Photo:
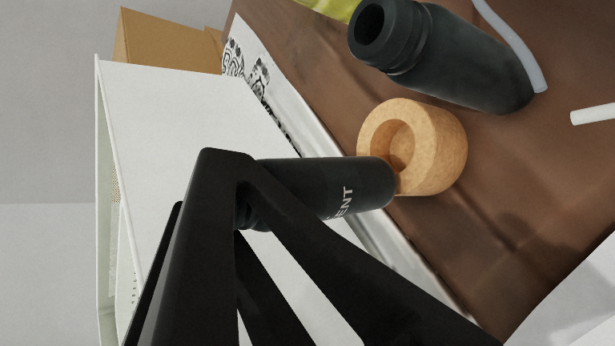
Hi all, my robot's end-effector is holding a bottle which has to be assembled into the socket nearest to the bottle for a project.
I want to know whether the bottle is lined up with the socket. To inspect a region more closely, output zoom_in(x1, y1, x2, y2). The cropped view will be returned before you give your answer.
zoom_in(220, 50, 460, 290)
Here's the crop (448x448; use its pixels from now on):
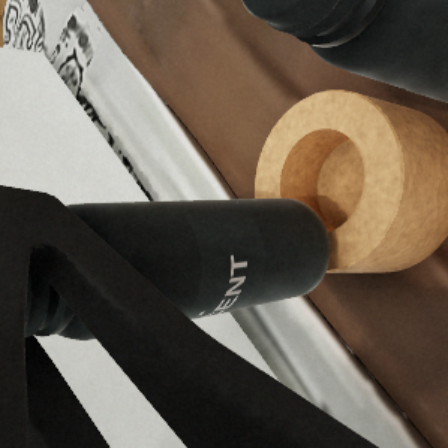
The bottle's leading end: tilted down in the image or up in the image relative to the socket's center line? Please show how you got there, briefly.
Leading end at (290, 247)
30 mm back along its center line: (203, 257)
If it were straight, that would be at (193, 244)
The difference has a component of 11.6 px down in the image
At about 4.81 px/mm, that's 11.6 / 4.81 = 2.4 mm
Its tail end leans asin(2.4 / 30) = 5° that way, so its leading end points up in the image
Answer: Up
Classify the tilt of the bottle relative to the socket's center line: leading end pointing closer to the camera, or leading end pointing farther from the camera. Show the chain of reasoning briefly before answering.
Leading end at (290, 247)
30 mm back along its center line: (203, 257)
If it were straight, that would be at (193, 244)
The difference has a component of 10.1 px closer to the camera
At about 3.15 px/mm, that's 10.1 / 3.15 = 3.2 mm
Its tail end leans asin(3.2 / 30) = 6° that way, so its leading end points farther from the camera
Answer: Farther
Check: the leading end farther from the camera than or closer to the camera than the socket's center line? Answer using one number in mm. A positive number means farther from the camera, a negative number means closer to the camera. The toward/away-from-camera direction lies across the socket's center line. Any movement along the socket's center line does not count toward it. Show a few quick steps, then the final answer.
Leading end at (290, 247), socket at (319, 181)
Gap along the axis ≈ 5.0 mm
Pushed straight in, it lands at (304, 247)
Its miss has a component of 8.7 px farther from the camera
Scale that way ≈ 3.29 px/mm
Offset = 8.7 / 3.29 = 2.6 mm
Answer: 2.6
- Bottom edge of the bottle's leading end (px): (288, 295)
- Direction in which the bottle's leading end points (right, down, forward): [0.73, -0.05, 0.68]
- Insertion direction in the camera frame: [0.80, 0.04, 0.60]
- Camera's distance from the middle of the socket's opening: 15.2 cm
